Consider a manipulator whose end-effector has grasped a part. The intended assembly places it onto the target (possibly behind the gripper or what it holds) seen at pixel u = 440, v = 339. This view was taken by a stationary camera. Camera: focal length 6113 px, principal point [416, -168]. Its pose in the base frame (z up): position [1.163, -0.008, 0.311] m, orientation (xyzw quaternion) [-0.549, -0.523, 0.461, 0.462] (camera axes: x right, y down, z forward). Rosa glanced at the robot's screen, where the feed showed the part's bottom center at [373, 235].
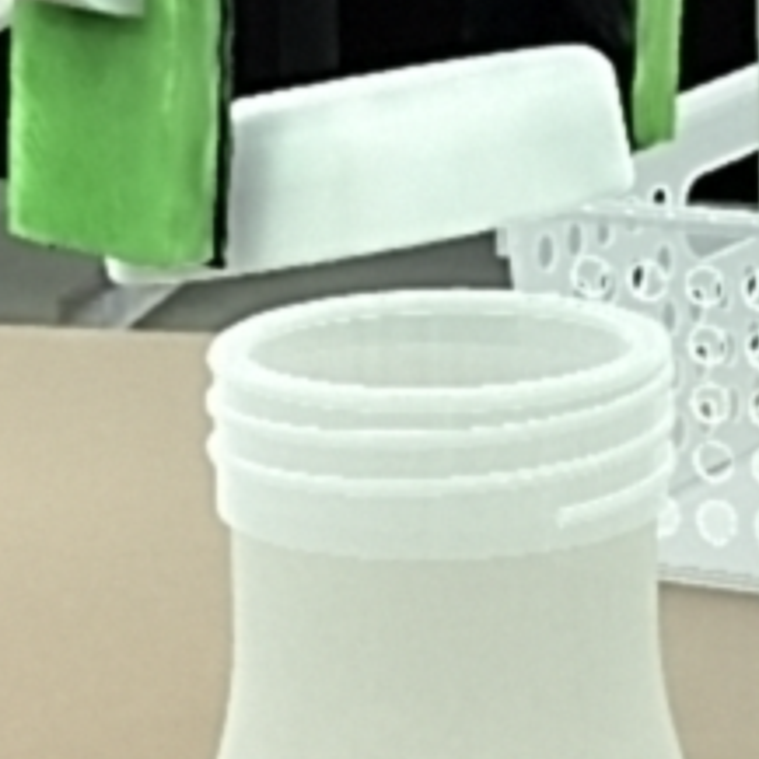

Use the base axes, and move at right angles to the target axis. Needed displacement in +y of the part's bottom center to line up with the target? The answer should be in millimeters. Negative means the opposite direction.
+6
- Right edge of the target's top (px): [676, 334]

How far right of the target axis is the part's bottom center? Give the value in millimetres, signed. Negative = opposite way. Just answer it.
-6

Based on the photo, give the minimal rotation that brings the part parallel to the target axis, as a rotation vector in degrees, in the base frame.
[-9, 9, 0]

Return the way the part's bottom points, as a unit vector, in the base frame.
[0.15, 0.15, -0.98]
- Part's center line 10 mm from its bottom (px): [355, 136]
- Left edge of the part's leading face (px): [110, 283]
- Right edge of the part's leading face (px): [636, 187]
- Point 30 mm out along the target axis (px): [433, 37]

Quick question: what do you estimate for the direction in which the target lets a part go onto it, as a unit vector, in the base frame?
[0.00, 0.00, -1.00]

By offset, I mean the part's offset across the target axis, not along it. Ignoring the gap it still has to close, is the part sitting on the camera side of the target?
No
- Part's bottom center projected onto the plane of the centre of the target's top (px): [375, 316]

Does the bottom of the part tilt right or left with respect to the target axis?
Right

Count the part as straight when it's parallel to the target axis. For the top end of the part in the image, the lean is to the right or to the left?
left
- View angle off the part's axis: 86 degrees

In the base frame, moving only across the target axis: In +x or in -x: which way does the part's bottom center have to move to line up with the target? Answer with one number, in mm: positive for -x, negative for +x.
-11

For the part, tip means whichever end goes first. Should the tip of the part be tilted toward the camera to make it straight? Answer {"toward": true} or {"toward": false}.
{"toward": false}

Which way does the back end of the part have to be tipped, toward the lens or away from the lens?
Toward the lens
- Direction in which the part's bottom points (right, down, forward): [0.18, 0.98, 0.00]
